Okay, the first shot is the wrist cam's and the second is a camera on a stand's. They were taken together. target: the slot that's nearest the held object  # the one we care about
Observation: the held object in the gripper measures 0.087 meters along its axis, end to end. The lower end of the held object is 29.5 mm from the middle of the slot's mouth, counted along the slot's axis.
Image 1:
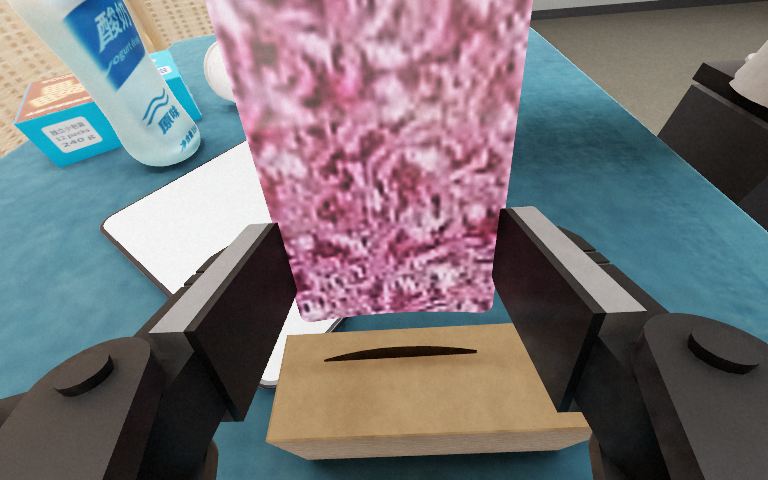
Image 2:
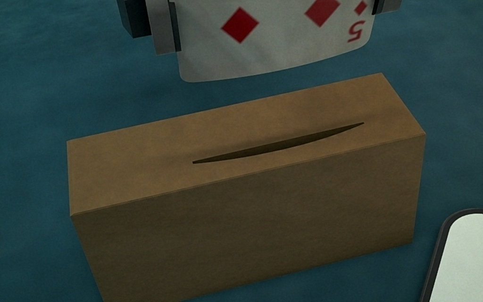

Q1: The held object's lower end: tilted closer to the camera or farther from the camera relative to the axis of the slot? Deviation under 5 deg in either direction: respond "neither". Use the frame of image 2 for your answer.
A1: farther
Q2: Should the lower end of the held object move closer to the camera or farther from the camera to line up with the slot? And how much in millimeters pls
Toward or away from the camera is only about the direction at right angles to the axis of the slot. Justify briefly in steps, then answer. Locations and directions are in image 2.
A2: Image 2: lower end at (277, 66), slot at (281, 145)
Image 1: lower end at (395, 315), slot at (399, 352)
Let g be the gap along the axis, d the offset away from image 2's camera, and s the offset to the right in image 2
s ≈ 0.4 mm
In image 2 it looks 22.4 mm out along the axis: 0.75 g + 0.66 d = 22.4
In image 1 it looks 10.3 mm out along the axis: 0.36 g - 0.91 d + 0.23 s = 10.3
Solving: g = 29.5 mm, d = 0.4 mm
Final answer: closer, 0.4 mm
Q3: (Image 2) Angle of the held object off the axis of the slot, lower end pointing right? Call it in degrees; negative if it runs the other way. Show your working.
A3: Lower end at (277, 66)
20 mm back along its center line: (280, 18)
If it were straight, that would be at (273, 4)
The difference has a component of 6.2 px right
At about 3.83 px/mm, that's 6.2 / 3.83 = 1.6 mm
Its tail end leans asin(1.6 / 20) = 5° that way, so its lower end points left
Final answer: -5
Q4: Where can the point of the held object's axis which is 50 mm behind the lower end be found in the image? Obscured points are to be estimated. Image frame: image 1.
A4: (382, 143)
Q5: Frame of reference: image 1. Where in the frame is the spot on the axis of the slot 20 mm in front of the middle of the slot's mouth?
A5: (398, 328)
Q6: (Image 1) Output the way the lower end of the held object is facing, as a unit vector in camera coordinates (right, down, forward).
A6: [0.08, 0.86, 0.50]
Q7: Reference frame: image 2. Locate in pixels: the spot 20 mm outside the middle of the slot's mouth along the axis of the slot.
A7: (277, 94)
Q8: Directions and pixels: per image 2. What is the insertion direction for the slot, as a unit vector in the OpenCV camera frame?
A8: [0.09, 0.75, 0.66]
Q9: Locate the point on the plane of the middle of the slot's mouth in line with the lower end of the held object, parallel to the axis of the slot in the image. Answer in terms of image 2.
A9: (282, 144)
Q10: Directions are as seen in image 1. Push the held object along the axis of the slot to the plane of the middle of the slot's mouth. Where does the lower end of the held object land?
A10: (398, 352)
